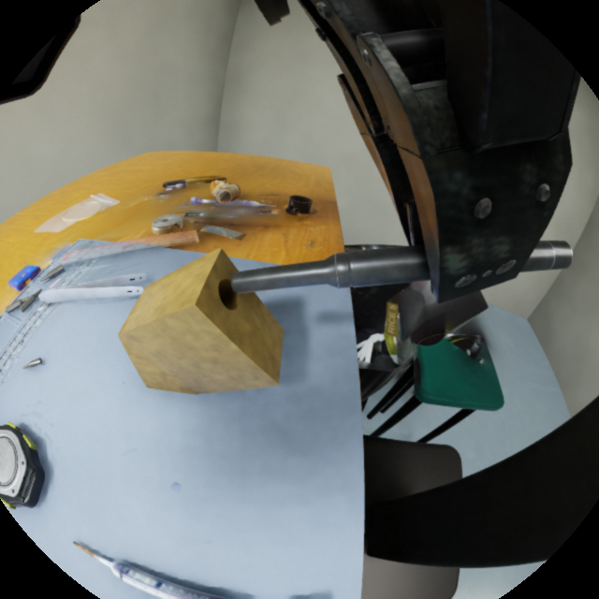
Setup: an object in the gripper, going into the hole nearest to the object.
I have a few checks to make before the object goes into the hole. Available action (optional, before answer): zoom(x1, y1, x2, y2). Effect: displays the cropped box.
zoom(110, 180, 340, 410)
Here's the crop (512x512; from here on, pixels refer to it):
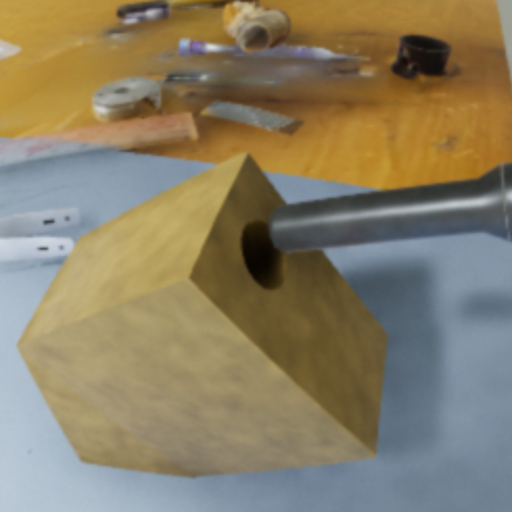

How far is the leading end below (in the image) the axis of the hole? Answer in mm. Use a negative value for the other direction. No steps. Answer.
-2.7

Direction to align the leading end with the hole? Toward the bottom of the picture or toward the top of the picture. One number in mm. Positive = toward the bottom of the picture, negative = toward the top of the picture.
2.7

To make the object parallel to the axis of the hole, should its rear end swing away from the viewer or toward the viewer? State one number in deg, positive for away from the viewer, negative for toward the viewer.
-6

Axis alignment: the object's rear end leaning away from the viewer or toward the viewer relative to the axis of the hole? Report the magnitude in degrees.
6 deg away

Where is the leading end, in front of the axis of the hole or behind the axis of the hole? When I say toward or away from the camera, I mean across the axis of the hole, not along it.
In front

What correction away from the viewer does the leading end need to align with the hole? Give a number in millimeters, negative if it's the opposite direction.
3.1

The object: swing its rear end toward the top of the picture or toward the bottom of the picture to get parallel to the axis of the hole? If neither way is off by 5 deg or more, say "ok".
Up

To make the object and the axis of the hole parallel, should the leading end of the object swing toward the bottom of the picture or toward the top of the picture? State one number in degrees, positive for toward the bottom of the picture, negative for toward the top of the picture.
12
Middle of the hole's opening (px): (264, 254)
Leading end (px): (277, 229)
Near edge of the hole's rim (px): (244, 262)
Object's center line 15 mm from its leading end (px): (381, 216)
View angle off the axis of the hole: 56 deg
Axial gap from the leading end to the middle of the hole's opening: 5.4 mm
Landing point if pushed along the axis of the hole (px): (247, 241)
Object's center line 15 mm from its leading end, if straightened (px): (372, 195)
